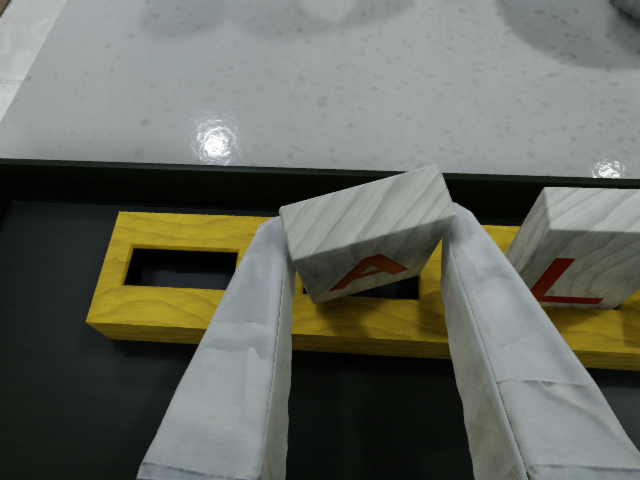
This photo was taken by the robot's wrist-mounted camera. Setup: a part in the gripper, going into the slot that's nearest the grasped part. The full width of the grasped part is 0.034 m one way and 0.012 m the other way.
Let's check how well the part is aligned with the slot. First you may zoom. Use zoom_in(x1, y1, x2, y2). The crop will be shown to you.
zoom_in(200, 70, 500, 370)
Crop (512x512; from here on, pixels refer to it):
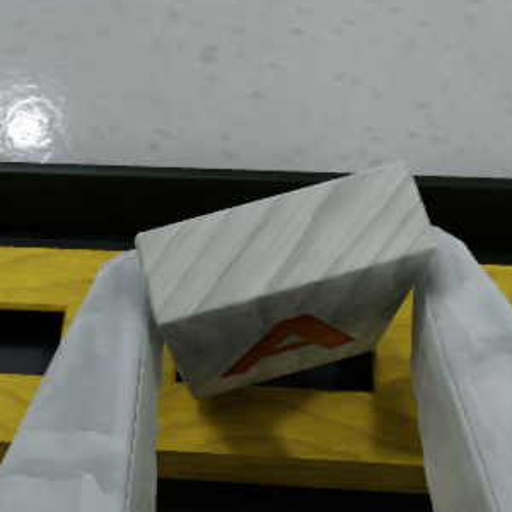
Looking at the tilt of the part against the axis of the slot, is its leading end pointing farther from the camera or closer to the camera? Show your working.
If it were straight, the part would be seen about 25° from end-on
It's seen about 12° from end-on
Its upper end leans 25 - 12 = 13° closer to the camera, so its leading end points farther from the camera
Answer: farther
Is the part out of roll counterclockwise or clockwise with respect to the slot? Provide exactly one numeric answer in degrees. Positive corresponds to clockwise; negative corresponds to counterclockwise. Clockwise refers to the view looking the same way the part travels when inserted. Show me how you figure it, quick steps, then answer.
Across its leading end, its midline runs from (183, 369) to (366, 318)
Matched to the slot, that would run from (180, 338) to (371, 348)
So it's rolled about 19° counterclockwise
Answer: -19
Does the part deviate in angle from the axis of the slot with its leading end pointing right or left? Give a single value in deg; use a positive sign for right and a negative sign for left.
-1
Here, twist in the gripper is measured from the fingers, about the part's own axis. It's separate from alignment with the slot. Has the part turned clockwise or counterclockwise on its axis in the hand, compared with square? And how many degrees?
15° counterclockwise
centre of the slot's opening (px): (274, 351)
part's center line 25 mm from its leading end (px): (278, 308)
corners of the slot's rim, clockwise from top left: (179, 311), (374, 320), (375, 392), (172, 382)
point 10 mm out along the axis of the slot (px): (275, 327)
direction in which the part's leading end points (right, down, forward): [0.06, 0.27, 0.96]
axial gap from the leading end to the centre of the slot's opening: 4.1 mm
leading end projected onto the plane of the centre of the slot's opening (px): (274, 353)
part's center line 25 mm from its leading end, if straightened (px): (277, 275)
